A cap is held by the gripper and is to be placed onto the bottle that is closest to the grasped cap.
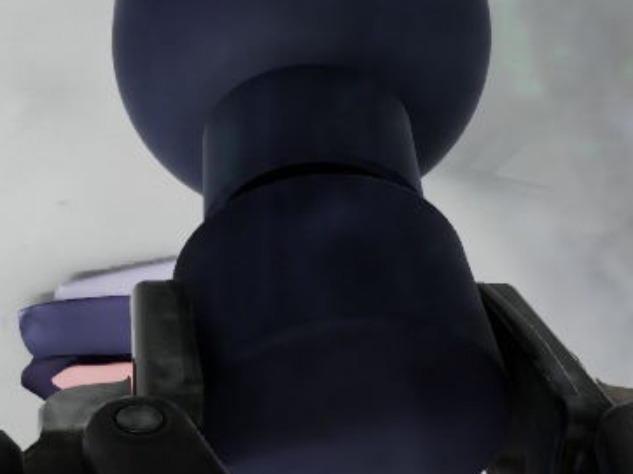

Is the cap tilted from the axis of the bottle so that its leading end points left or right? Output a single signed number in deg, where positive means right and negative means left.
-4.3
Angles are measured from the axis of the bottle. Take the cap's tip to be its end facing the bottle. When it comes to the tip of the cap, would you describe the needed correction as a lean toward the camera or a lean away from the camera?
Toward
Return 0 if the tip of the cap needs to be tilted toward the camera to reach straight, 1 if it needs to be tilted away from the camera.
0
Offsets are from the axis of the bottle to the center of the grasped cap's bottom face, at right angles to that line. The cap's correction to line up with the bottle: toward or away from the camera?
Away
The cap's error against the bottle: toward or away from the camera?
Toward
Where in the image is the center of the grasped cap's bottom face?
[315, 279]
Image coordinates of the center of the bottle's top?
[314, 231]
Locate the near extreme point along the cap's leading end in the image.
[304, 171]
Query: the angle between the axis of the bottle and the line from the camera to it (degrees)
48.7
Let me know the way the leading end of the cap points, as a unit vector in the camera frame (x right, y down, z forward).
[0.02, -0.62, 0.79]
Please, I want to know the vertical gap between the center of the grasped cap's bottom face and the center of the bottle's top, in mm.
19
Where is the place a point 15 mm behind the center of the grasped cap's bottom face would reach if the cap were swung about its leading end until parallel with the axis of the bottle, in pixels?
[323, 365]
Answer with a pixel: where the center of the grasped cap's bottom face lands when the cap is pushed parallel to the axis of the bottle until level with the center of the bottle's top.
[306, 185]
